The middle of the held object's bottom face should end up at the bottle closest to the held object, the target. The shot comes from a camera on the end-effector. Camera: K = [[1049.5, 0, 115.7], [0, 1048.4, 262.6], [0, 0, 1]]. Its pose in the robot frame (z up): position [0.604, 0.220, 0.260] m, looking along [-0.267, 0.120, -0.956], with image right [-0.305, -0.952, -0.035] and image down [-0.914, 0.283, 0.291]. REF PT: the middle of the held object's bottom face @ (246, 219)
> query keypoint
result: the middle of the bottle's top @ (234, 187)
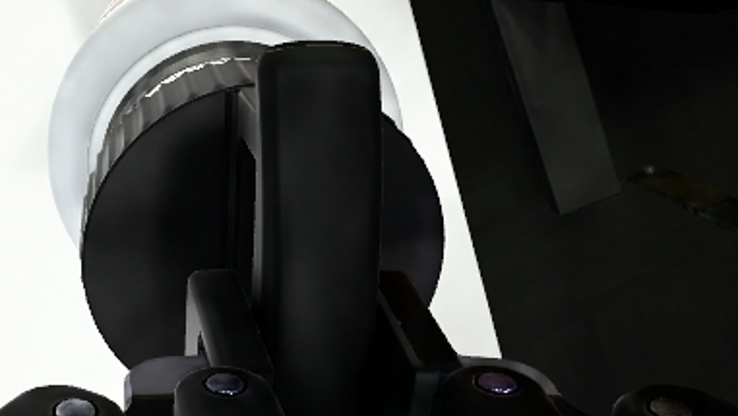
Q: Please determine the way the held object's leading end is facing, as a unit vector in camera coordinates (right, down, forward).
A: [-0.03, -0.40, 0.92]

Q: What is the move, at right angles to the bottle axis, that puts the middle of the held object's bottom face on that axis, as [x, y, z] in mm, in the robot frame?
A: [3.6, 0.3, 0.0]

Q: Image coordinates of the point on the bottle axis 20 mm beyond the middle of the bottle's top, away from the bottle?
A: (241, 209)

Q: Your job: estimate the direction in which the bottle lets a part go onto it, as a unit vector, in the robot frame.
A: [0.00, 0.00, -1.00]

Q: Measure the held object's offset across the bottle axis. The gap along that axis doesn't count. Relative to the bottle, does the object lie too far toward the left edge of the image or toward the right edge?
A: It lies too far toward the right edge.

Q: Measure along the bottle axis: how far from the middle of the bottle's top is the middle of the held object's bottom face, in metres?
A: Unclear from nearly end-on: roughly 0.000 to 0.024 m. A look from the side would help.

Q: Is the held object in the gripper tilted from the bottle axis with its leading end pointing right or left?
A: left

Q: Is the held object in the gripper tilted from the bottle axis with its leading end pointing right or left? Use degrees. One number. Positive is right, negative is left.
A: -3.9

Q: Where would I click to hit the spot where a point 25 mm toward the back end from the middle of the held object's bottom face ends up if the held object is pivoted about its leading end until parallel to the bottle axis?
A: (257, 253)

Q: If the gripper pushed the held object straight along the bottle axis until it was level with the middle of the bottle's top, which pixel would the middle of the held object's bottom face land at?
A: (240, 201)

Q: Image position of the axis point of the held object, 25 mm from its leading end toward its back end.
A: (266, 268)

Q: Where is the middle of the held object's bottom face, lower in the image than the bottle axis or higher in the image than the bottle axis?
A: lower

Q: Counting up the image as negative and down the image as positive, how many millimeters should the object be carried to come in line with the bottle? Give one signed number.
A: -3 mm

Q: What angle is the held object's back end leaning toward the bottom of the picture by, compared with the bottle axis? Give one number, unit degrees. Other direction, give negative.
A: 6.7

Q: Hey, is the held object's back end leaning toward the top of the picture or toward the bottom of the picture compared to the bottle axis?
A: down

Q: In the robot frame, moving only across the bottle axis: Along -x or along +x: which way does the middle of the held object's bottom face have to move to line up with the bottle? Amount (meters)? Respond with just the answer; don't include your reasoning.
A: +x, 0.004 m
